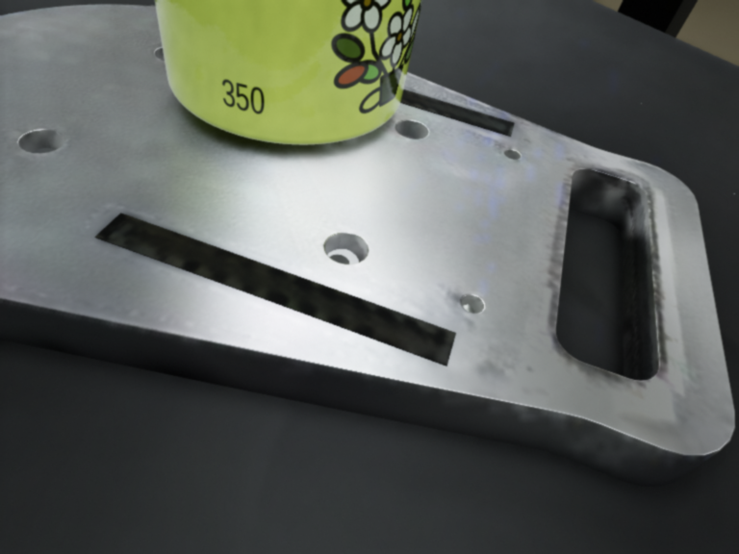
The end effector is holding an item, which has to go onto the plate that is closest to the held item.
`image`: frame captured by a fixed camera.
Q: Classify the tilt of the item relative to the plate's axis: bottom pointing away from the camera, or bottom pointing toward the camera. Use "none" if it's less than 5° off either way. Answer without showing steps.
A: none
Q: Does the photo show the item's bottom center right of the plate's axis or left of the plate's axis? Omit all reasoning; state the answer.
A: Left
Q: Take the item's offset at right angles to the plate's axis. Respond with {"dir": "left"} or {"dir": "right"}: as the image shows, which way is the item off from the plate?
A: {"dir": "left"}
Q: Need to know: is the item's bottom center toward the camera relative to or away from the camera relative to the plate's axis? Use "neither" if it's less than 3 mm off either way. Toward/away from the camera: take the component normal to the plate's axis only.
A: Away
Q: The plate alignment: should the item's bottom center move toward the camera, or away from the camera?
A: Toward
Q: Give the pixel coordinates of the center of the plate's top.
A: [291, 150]
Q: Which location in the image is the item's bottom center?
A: [289, 84]
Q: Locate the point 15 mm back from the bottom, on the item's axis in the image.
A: [290, 43]
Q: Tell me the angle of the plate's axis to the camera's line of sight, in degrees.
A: 55
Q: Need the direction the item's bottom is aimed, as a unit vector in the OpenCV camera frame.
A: [-0.14, 0.67, 0.73]
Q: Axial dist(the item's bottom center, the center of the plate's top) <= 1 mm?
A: No
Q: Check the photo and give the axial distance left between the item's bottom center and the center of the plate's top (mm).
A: 5.8
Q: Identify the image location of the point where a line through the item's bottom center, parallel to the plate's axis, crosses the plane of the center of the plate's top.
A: [288, 98]
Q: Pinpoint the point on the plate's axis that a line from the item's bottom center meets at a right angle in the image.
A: [291, 135]
